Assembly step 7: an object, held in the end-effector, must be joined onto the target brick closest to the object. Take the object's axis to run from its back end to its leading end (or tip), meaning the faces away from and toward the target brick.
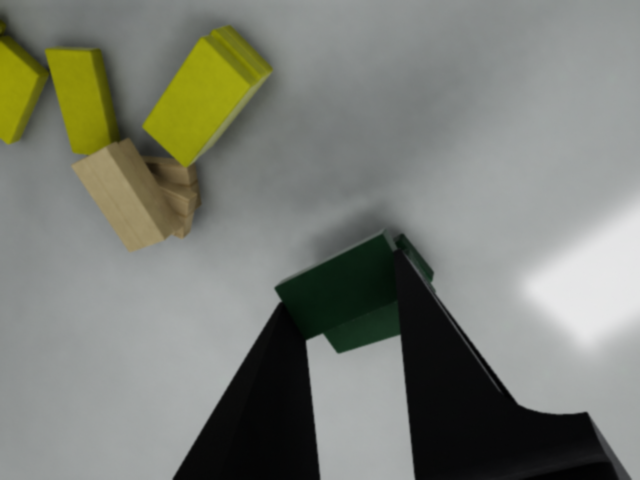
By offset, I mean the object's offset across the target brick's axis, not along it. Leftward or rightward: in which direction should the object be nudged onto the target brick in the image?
Rightward
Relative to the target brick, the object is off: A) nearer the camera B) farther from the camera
A
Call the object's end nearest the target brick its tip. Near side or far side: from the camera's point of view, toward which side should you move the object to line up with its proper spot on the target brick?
Far side
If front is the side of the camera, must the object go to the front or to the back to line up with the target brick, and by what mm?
To the back, 16.6 mm.
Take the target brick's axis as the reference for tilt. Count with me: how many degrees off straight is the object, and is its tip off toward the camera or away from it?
12 degrees, away from the camera.
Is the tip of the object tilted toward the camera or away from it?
away
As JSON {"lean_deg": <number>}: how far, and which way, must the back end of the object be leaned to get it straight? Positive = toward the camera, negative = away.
{"lean_deg": -12}
